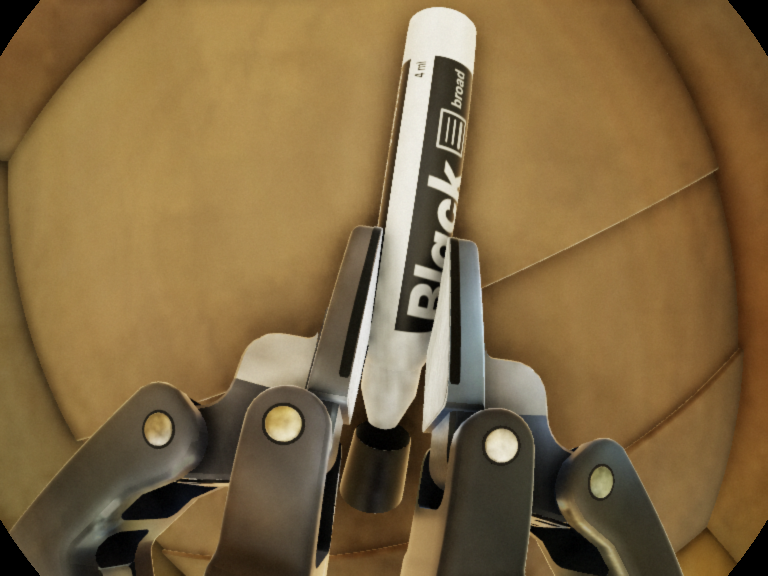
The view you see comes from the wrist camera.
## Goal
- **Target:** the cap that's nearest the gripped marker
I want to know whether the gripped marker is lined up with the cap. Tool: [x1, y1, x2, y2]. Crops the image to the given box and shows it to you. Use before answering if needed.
[190, 240, 480, 530]
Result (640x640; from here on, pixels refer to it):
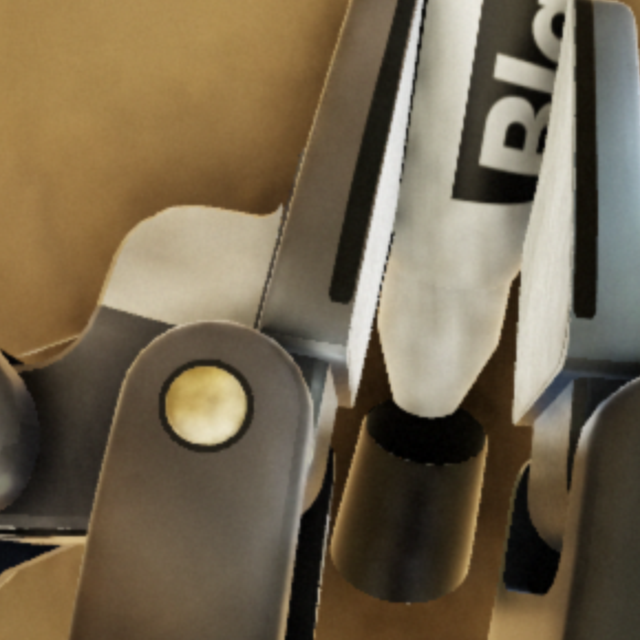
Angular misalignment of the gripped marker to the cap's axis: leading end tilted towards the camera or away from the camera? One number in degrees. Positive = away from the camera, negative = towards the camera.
1
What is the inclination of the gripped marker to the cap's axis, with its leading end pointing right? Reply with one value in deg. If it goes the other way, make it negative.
1
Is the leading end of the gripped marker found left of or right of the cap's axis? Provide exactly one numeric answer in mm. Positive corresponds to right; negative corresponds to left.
-1
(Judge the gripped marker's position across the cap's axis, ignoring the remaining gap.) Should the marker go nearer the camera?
Yes
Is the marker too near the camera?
No
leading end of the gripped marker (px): [425, 399]
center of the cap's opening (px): [425, 430]
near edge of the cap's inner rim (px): [419, 465]
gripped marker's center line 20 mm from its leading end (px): [451, 251]
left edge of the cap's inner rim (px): [366, 418]
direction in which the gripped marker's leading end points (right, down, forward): [-0.15, 0.98, 0.15]
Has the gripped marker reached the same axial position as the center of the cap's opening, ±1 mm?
no
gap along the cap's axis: 3 mm
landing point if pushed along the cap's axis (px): [421, 418]
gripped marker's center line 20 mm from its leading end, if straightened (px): [453, 250]
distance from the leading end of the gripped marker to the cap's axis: 3 mm
